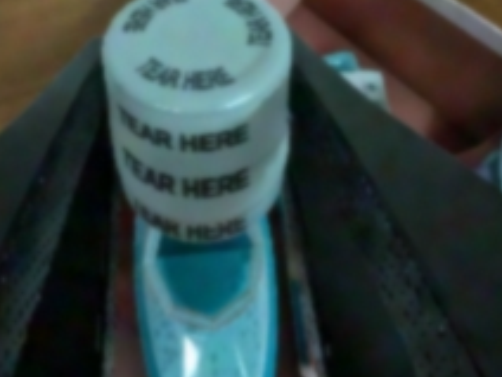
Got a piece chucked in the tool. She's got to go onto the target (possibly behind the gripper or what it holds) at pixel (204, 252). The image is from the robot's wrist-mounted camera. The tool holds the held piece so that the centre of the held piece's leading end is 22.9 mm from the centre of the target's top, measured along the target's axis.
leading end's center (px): (201, 159)
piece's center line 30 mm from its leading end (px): (196, 43)
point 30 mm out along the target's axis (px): (205, 250)
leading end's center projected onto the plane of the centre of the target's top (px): (201, 176)
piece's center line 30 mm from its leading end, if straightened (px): (202, 123)

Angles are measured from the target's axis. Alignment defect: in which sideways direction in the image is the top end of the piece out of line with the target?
Left

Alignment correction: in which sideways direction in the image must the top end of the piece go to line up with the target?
Right

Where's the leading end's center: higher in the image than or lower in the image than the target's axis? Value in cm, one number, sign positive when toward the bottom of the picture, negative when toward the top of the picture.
-1.47

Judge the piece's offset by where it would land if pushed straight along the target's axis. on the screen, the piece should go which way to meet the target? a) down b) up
a

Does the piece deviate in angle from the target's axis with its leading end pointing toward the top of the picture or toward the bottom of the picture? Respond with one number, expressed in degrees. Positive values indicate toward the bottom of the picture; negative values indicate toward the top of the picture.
+26

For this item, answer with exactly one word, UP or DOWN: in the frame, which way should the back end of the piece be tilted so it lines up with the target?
DOWN
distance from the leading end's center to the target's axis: 1.47 cm
